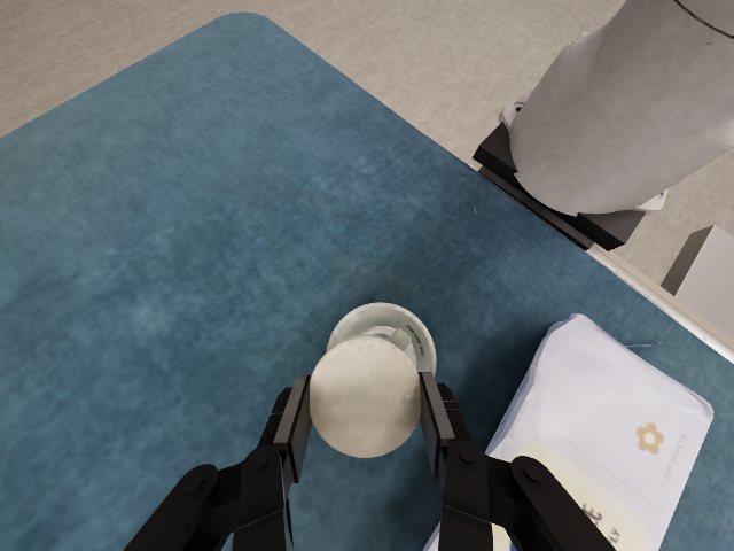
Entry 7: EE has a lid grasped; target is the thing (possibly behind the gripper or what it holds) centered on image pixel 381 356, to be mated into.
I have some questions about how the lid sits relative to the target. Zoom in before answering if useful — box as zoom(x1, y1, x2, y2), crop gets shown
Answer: zoom(190, 210, 500, 520)
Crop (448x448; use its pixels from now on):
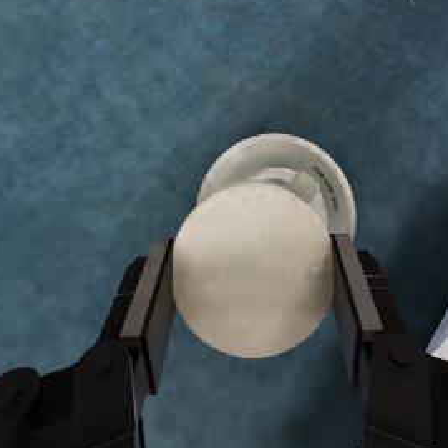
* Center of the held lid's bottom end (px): [253, 252]
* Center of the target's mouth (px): [276, 212]
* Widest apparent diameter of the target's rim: 155 px
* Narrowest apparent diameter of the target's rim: 146 px
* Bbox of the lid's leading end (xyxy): [182, 179, 324, 327]
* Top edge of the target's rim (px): [275, 138]
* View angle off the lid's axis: 17°
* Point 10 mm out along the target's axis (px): [277, 212]
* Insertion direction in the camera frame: [-0.02, 0.30, 0.95]
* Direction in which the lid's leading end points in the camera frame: [0.01, 0.10, 0.99]
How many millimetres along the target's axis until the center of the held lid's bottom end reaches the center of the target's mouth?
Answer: Can't tell exactly from nearly end-on: roughly 18 to 37 mm. A look from the side would help.
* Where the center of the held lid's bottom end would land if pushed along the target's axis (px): [252, 245]
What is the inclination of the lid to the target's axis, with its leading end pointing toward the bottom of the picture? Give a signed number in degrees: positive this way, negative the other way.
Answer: -12
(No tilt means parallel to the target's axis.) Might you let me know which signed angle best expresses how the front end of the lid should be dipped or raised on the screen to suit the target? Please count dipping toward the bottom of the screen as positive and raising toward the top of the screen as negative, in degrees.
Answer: +12°
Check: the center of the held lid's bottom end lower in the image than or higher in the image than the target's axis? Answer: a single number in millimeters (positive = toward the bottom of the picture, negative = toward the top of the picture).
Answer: 14
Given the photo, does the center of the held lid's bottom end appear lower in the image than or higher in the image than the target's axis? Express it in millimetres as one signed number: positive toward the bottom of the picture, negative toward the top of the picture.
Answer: 14
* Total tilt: 12°
